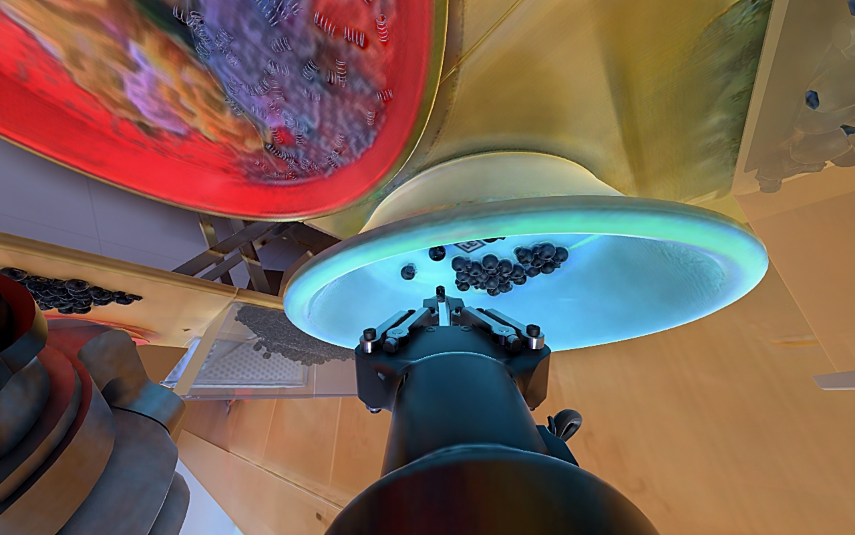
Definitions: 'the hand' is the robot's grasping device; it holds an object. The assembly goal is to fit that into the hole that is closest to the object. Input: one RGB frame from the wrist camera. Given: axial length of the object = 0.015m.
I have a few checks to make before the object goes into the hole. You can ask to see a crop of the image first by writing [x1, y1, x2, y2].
[390, 230, 490, 330]
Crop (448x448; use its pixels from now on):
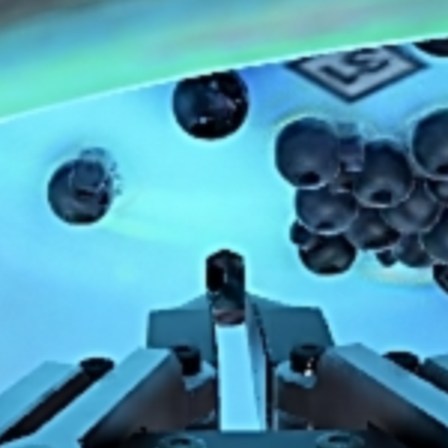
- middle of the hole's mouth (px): (211, 128)
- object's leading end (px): (224, 251)
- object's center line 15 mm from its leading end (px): (227, 316)
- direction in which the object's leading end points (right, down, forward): [-0.02, -0.85, 0.52]
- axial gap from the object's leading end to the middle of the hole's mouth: 30.9 mm
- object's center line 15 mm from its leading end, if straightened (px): (227, 318)
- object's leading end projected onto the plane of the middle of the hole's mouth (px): (218, 124)
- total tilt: 4 degrees
